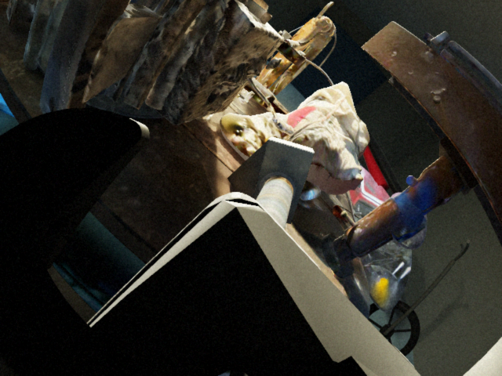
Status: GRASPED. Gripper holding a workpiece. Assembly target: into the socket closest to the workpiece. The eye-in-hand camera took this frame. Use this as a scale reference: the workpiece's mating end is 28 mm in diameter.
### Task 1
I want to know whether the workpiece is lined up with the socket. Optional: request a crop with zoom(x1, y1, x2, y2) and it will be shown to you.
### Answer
zoom(240, 150, 340, 250)
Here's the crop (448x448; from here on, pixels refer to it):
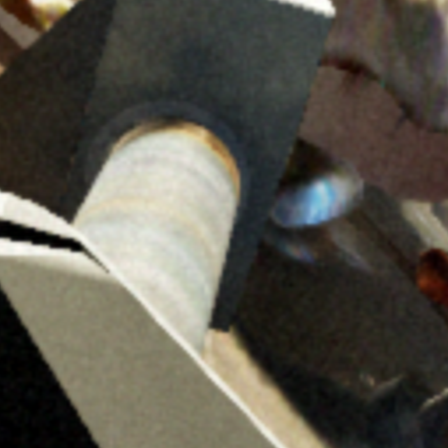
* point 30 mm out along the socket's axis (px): [152, 228]
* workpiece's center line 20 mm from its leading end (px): [158, 218]
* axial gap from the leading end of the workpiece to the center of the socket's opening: 5.9 mm

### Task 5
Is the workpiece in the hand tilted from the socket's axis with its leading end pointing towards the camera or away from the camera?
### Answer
towards

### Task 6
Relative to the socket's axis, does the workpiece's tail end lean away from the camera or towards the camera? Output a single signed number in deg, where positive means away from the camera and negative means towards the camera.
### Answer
3.2

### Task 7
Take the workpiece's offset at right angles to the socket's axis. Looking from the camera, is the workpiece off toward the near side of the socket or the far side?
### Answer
Near side
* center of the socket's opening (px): [166, 180]
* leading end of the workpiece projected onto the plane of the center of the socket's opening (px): [174, 174]
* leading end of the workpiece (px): [172, 182]

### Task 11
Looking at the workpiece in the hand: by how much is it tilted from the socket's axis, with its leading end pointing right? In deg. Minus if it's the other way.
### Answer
1.9

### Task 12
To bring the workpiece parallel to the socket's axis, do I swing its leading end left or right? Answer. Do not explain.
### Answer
left
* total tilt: 3.7°
